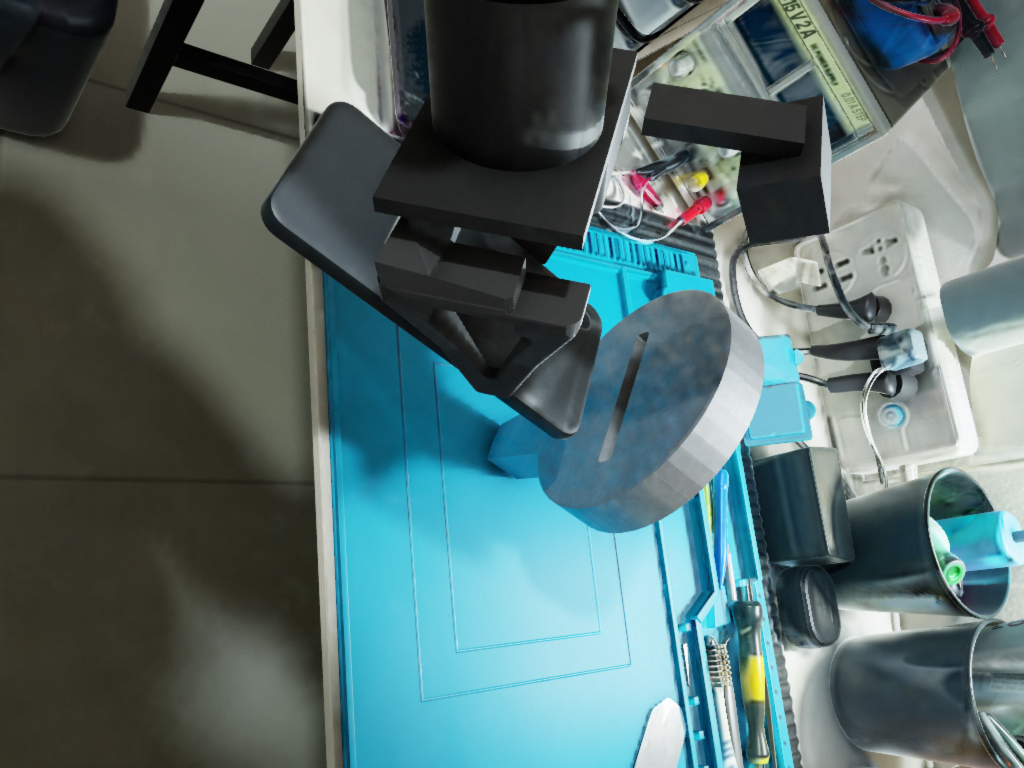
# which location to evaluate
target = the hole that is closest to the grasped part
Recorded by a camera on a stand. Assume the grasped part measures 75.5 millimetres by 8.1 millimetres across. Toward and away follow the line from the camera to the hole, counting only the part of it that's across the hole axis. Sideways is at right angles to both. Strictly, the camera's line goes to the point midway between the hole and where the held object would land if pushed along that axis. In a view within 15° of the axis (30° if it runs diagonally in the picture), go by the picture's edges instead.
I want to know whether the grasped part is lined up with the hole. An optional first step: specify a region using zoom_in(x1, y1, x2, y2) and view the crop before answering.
zoom_in(160, 30, 650, 520)
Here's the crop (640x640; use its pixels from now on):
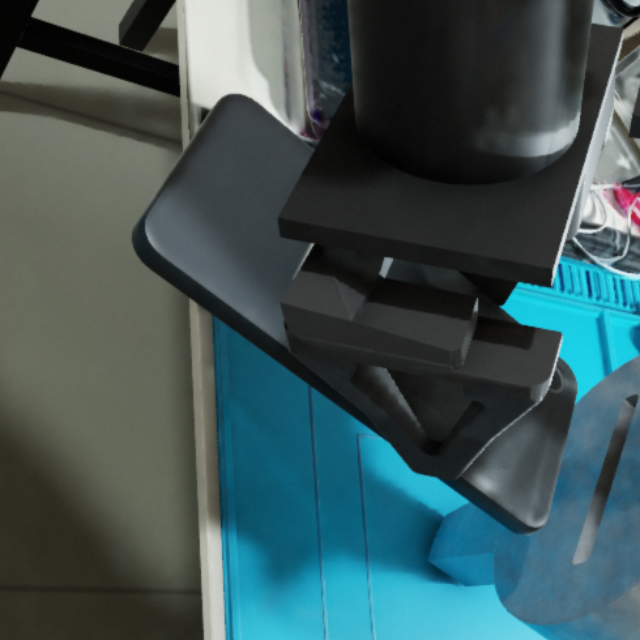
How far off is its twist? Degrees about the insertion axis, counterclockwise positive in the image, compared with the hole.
+7
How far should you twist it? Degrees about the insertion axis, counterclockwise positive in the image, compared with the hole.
-7
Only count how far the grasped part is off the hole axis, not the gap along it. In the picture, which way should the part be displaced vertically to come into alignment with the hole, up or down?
Up
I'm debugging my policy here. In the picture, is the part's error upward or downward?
Downward
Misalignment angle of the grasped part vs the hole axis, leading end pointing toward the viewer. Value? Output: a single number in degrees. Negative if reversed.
-1
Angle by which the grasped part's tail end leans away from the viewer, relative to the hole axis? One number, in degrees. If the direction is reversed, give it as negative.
-1
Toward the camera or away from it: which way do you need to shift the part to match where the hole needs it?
Away
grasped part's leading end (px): (558, 456)
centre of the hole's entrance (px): (607, 475)
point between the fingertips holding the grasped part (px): (461, 381)
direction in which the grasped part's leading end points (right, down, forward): [0.73, 0.55, 0.41]
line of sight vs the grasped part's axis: 62°
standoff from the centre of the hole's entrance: 24.7 mm
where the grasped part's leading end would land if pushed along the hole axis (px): (607, 494)
